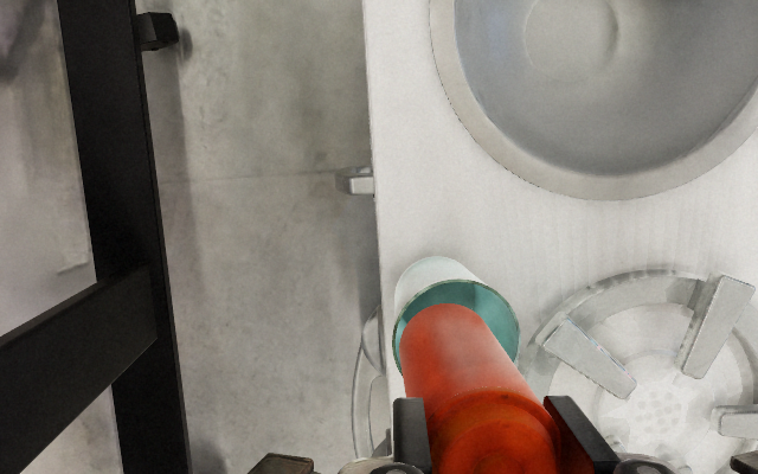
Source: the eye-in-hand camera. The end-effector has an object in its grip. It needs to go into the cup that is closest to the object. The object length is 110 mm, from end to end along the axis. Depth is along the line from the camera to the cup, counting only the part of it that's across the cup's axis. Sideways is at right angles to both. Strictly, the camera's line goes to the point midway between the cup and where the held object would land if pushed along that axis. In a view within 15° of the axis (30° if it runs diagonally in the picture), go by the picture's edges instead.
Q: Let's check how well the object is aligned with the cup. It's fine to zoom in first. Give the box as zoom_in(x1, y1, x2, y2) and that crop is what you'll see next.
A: zoom_in(320, 144, 650, 474)
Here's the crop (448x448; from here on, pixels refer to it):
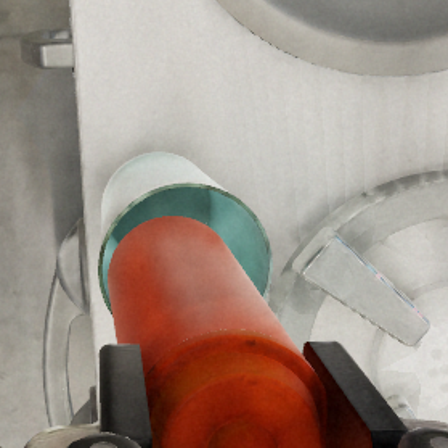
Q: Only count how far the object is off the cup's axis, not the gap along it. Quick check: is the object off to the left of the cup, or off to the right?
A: It's off to the left.
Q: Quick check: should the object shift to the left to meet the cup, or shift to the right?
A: It should shift to the right.
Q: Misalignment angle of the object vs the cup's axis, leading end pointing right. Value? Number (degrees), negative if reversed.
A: 0
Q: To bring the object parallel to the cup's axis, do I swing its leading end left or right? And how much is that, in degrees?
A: 0°
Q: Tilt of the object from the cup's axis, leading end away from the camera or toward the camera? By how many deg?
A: 1° away
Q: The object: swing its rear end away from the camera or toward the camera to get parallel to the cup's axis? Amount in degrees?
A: 1° away
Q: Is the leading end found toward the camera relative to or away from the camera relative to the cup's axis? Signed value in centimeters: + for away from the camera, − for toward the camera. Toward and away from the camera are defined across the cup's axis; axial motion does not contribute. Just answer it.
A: 0.00
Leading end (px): [170, 276]
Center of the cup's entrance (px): [185, 269]
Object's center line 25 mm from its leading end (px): [184, 310]
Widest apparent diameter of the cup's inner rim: 167 px
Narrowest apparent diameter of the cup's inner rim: 159 px
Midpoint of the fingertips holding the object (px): [218, 388]
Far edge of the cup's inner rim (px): [215, 342]
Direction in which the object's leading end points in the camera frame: [-0.03, -0.15, 0.99]
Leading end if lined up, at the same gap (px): [186, 270]
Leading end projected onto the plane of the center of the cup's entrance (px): [170, 275]
